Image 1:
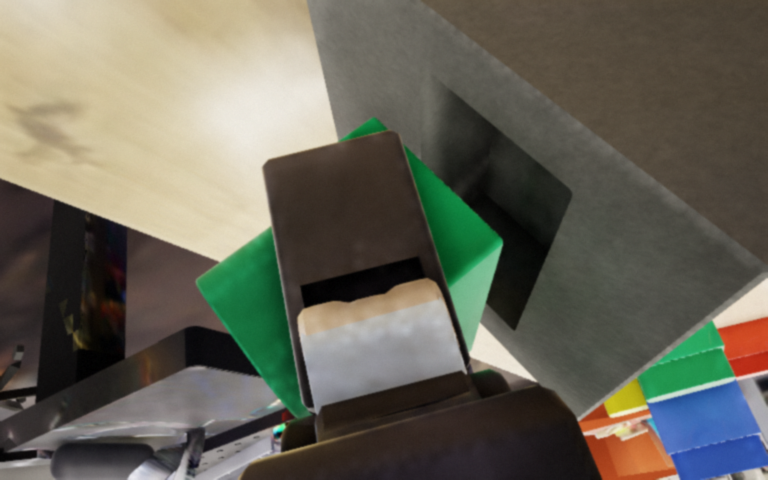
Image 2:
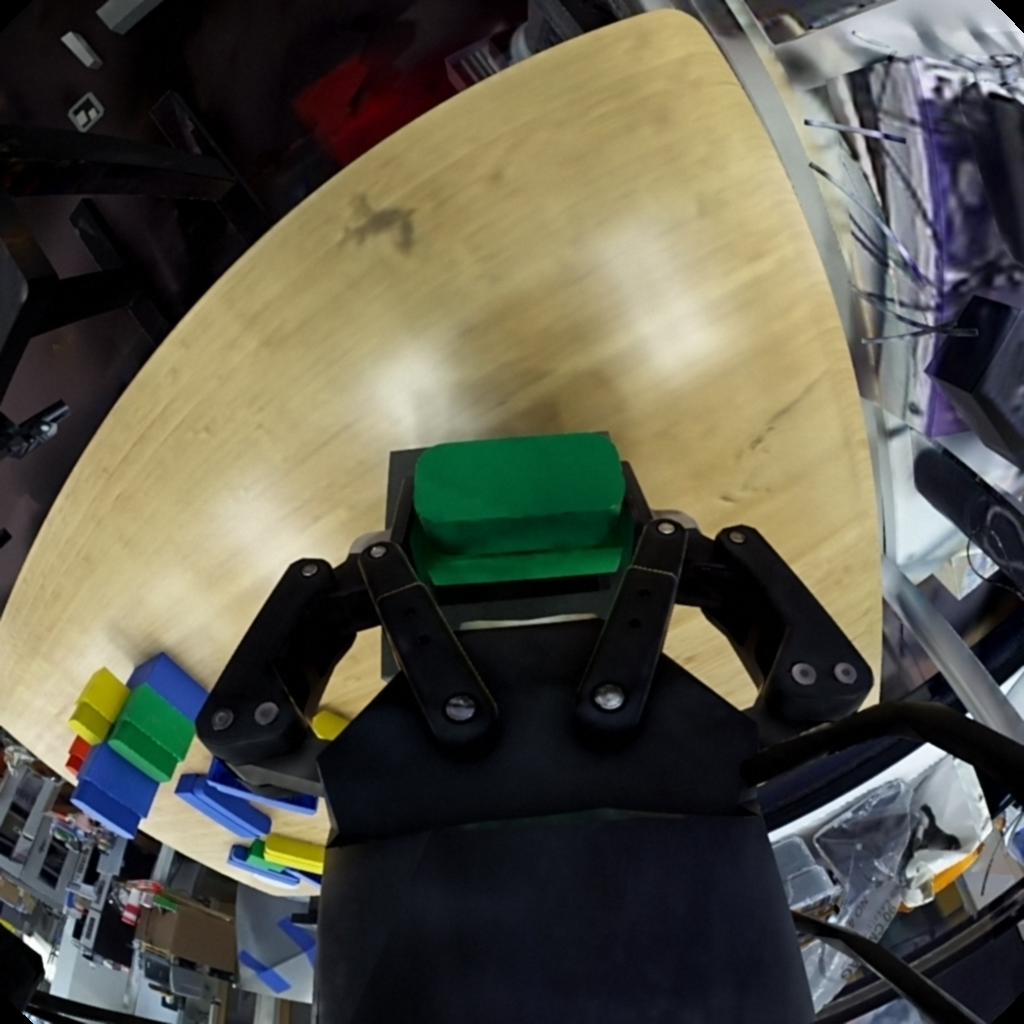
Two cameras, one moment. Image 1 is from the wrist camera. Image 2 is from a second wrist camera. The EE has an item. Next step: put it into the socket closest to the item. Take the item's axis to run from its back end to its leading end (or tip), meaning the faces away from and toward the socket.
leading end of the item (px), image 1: (431, 254)
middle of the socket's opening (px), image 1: (475, 222)
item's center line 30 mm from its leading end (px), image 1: (315, 347)
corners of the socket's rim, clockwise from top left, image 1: (419, 63), (574, 192), (514, 331), (422, 238)
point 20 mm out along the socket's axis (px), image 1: (405, 278)
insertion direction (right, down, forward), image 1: [0.77, -0.59, 0.25]
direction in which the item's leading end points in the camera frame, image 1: [0.77, -0.59, 0.23]
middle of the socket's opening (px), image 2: (515, 554)
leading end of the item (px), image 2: (522, 538)
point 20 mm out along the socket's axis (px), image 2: (513, 529)
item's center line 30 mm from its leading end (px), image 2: (519, 492)
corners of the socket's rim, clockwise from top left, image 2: (426, 521), (595, 505), (611, 589), (426, 606)
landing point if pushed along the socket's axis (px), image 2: (523, 555)
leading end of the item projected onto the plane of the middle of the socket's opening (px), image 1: (478, 217)
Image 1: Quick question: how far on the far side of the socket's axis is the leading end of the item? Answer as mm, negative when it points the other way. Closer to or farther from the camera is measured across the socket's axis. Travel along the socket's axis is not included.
-3.1
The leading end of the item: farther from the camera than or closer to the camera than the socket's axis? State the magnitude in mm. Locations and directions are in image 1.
closer, 3.1 mm
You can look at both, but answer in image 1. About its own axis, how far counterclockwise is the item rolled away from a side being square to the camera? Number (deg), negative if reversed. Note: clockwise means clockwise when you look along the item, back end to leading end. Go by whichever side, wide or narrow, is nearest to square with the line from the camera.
18
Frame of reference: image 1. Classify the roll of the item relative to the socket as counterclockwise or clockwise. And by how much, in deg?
clockwise, 1 deg
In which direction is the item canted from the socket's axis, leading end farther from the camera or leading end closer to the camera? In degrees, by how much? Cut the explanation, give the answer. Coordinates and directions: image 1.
closer, 1 deg
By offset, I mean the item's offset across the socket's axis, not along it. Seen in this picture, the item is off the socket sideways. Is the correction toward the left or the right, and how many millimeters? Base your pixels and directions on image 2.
Toward the left, 3.1 mm
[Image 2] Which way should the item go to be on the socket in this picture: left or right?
left
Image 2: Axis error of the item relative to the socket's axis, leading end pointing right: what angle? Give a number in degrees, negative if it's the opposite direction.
1
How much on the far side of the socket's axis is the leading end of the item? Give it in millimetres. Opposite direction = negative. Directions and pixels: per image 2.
-0.5
